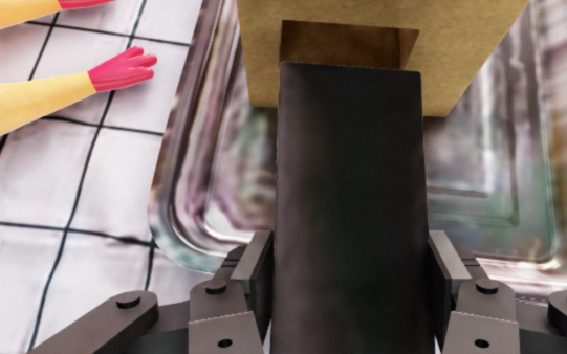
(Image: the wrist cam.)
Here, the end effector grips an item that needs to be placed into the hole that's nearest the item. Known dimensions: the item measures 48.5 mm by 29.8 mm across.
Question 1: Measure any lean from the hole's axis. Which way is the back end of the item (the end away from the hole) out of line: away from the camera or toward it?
Away from the camera
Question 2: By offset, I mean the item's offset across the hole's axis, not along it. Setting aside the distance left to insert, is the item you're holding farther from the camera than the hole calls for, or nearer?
Farther
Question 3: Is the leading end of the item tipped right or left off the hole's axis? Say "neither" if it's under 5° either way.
neither
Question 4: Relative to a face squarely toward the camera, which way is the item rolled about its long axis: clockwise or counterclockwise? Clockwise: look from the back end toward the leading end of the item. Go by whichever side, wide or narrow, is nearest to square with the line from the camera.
clockwise
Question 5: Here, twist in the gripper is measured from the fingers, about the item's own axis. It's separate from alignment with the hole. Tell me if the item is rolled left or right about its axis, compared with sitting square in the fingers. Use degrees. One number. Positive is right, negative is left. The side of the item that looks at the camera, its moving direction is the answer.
9
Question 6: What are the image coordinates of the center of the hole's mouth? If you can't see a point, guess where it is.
(345, 50)
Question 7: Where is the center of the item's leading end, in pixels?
(345, 84)
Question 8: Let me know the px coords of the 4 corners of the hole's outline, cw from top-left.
(277, 19), (421, 29), (400, 76), (278, 68)
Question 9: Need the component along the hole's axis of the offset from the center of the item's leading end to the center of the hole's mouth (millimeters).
13.3 mm
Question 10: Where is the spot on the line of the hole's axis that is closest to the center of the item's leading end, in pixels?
(345, 81)
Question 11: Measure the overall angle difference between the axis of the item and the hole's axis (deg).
4°
